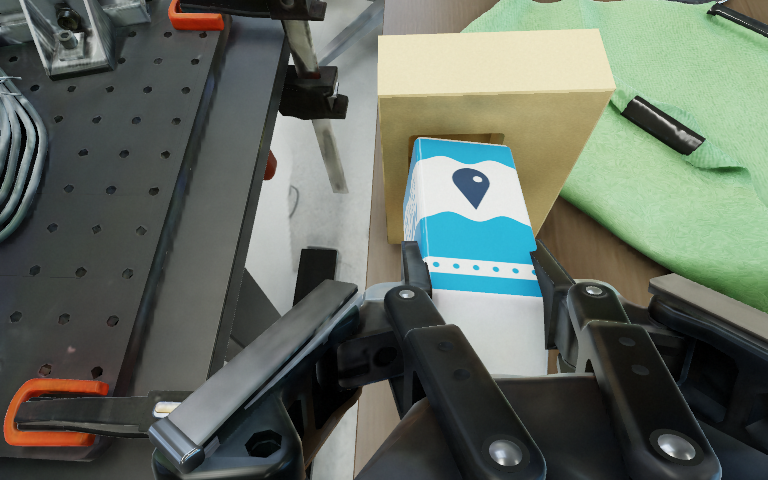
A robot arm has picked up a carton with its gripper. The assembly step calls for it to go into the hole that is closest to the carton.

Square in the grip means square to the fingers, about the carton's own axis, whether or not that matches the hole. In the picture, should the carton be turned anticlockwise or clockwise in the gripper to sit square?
anticlockwise
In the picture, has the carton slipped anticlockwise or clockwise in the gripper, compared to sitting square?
clockwise
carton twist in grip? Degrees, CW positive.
+7°
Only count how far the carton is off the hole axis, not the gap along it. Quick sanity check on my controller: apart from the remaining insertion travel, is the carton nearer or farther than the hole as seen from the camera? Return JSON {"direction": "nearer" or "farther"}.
{"direction": "nearer"}
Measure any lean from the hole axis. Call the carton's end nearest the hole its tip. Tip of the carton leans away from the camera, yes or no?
Yes
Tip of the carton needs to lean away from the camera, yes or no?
No
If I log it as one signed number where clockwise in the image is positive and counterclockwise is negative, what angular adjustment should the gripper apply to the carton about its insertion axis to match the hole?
-8°
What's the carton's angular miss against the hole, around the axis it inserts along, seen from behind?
8 degrees clockwise
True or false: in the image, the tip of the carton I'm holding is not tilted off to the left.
False
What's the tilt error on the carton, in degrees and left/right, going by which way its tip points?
2° left
